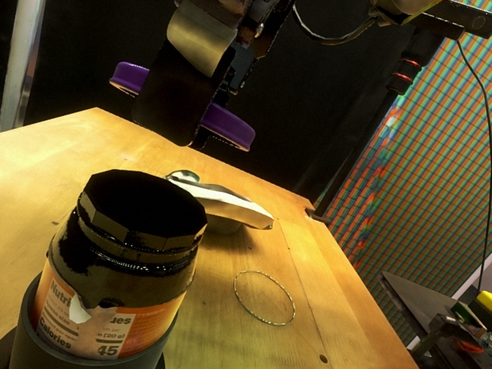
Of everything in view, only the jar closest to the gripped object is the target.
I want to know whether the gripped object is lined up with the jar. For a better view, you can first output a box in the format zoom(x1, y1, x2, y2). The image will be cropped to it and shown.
zoom(30, 70, 270, 310)
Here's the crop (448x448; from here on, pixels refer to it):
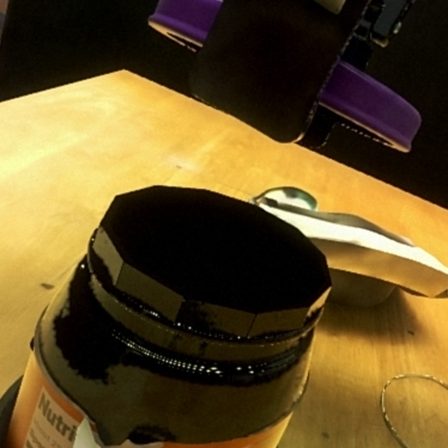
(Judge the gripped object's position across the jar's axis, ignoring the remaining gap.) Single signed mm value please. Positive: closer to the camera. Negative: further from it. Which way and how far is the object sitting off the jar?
-2.8
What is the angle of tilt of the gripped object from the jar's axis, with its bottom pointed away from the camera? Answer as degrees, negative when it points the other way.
-13.5
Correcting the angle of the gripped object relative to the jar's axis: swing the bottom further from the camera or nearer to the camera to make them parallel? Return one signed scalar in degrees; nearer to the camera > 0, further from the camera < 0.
-13.5
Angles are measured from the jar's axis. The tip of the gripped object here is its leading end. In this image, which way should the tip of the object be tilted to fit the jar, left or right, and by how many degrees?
Right, 2.8 degrees
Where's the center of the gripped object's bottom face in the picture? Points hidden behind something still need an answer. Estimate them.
(287, 93)
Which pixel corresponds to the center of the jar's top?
(227, 241)
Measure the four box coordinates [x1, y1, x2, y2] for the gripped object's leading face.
[146, 22, 408, 152]
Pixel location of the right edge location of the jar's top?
(332, 277)
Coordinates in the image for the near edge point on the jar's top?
(202, 302)
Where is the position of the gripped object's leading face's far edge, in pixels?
(284, 96)
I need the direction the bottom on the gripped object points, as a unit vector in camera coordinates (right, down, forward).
[-0.43, 0.90, 0.07]
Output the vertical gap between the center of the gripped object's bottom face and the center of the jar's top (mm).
42.1
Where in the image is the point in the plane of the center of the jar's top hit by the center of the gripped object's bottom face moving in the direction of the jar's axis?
(229, 236)
